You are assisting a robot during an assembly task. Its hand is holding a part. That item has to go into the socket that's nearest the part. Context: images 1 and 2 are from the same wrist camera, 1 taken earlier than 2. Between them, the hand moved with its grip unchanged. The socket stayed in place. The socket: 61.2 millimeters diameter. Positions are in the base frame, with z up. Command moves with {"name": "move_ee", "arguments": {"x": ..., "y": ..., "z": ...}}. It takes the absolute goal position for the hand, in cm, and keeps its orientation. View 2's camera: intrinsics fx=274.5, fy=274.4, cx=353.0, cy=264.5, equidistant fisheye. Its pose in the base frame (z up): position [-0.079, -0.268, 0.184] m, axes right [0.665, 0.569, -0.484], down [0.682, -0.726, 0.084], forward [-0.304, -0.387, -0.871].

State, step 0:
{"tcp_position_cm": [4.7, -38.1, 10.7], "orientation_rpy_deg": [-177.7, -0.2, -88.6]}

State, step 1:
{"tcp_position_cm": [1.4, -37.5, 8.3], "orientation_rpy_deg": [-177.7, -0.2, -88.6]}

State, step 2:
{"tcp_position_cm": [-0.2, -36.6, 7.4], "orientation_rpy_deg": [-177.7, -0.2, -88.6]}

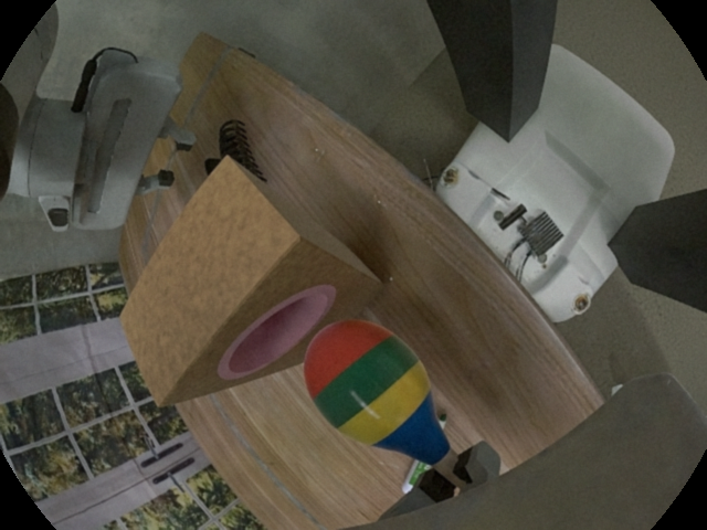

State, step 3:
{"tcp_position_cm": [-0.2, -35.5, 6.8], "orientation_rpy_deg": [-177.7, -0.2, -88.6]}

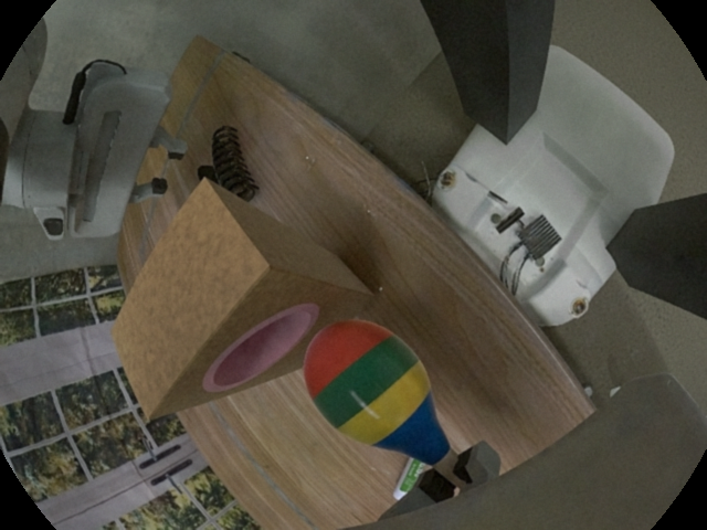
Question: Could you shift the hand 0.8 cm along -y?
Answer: {"name": "move_ee", "arguments": {"x": -0.2, "y": -36.3, "z": 6.8}}

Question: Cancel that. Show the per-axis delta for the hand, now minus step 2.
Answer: [0.0, 1.1, -0.6]

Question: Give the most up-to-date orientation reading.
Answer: [-177.7, -0.2, -88.6]
